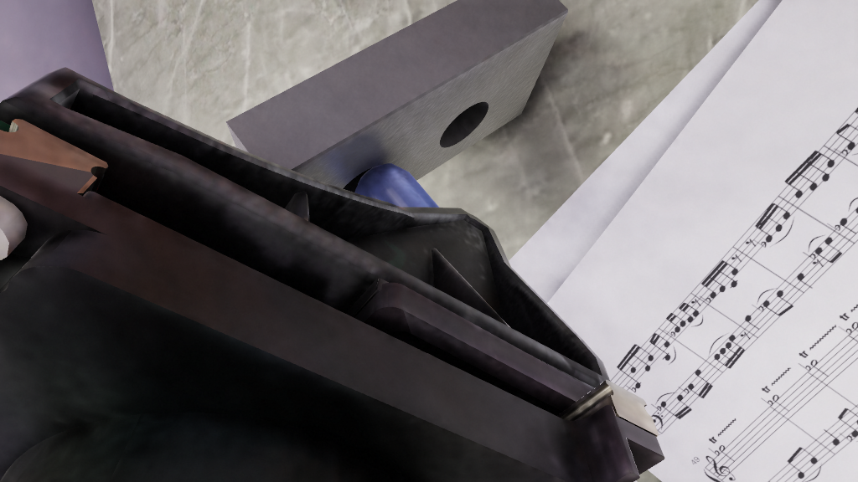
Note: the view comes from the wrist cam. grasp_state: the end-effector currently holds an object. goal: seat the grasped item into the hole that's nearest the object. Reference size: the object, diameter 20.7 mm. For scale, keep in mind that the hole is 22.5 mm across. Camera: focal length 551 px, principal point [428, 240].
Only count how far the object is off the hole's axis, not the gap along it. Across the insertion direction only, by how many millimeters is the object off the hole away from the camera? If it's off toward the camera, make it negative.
-5 mm
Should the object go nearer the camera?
No
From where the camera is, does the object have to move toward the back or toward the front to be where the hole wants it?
back
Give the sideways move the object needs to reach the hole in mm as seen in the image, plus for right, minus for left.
-5 mm
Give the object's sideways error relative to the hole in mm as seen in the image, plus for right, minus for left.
+5 mm
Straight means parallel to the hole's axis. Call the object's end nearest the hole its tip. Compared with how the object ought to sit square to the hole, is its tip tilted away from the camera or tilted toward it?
Away from the camera
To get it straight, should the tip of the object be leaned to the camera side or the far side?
Lean it 2.9° to the camera side.
